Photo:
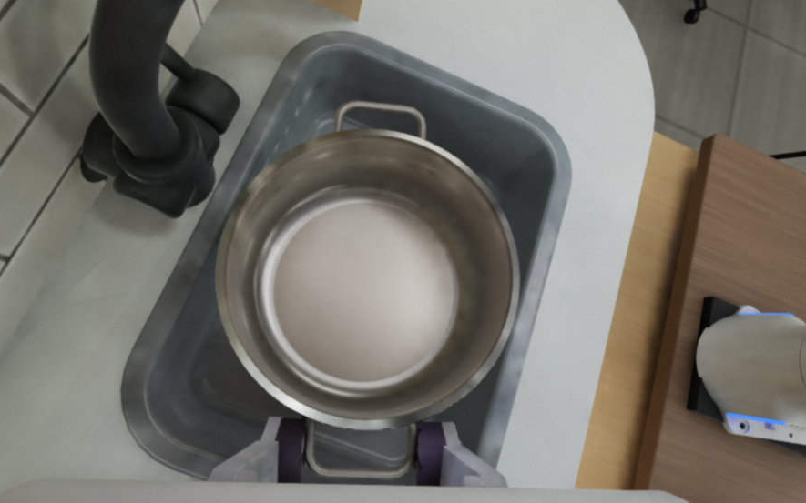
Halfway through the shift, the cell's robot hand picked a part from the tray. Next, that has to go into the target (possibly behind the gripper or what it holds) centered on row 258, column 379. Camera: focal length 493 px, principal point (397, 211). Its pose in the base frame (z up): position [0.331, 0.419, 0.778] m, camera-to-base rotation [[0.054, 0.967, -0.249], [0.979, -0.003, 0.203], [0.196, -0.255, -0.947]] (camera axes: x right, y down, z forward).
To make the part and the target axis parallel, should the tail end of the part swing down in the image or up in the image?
down
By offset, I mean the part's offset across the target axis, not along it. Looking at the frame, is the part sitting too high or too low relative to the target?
Too low
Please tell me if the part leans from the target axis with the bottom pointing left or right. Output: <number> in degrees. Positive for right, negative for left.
4.3
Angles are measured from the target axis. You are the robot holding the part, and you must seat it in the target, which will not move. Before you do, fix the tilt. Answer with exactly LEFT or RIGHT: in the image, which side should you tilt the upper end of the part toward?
RIGHT
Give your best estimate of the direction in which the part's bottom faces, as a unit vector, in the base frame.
[0.05, 0.07, -1.00]
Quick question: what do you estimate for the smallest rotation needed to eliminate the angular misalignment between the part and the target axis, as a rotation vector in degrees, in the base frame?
[-4, 3, 0]
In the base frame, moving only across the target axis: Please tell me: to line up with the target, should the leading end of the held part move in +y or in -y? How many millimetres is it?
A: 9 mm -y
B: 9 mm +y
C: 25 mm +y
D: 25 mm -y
B
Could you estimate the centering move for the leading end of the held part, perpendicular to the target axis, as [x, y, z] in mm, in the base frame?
[-15.0, 8.5, 0.0]
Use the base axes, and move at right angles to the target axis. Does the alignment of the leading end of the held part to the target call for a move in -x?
yes
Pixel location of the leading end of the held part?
(365, 287)
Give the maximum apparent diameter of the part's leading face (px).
205 px
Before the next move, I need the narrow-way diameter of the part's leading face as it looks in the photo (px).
203 px
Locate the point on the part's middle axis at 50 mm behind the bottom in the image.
(372, 267)
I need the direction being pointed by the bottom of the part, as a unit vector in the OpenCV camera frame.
[-0.12, 0.31, 0.94]
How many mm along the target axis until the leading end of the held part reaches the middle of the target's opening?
Can't tell exactly when looking along the axis: about 0 to 27 mm. A side view would settle it.
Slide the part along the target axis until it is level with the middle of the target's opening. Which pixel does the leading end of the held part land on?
(364, 288)
